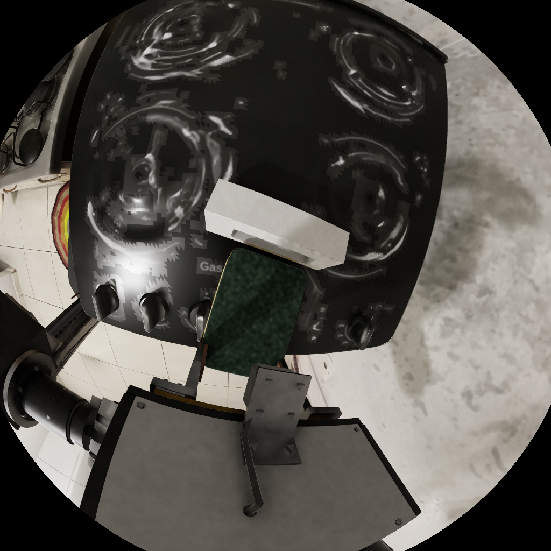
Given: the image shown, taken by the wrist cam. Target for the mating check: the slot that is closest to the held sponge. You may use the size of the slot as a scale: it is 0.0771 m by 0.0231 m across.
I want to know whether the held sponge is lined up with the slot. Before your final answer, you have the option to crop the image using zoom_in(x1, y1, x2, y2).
zoom_in(130, 170, 370, 410)
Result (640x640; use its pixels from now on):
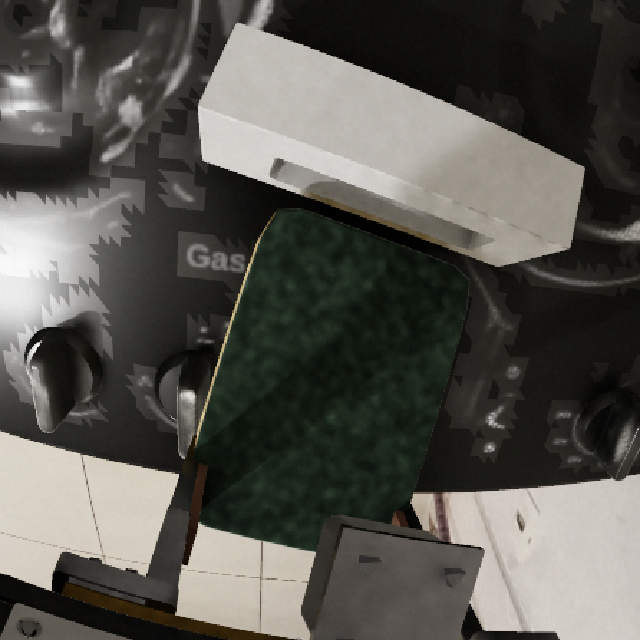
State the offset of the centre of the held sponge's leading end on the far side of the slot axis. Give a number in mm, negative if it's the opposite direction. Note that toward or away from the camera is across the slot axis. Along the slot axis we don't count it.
+14.2
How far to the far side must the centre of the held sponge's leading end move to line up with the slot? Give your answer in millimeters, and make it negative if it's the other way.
-14.2
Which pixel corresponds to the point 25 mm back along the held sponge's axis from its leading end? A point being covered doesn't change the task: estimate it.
(352, 307)
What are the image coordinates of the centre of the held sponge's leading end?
(373, 239)
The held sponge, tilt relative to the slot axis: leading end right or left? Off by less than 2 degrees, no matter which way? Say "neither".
neither
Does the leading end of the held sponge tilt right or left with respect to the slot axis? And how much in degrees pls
0 degrees
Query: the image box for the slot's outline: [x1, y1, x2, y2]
[268, 156, 498, 250]
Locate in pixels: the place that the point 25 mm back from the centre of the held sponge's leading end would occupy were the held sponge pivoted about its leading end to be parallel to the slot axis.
(352, 307)
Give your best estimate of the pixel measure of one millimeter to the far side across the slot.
0.9
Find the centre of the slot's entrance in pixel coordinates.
(381, 207)
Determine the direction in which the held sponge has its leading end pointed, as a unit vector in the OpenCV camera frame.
[0.28, -0.94, 0.17]
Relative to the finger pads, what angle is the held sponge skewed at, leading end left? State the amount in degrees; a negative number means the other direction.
0
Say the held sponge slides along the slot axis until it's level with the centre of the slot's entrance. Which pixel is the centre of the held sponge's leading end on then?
(379, 219)
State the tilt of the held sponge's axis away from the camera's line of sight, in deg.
77
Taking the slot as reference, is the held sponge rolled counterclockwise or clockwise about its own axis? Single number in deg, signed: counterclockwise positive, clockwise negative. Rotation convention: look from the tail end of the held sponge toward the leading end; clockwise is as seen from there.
-1
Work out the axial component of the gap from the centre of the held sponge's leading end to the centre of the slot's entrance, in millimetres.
7.8
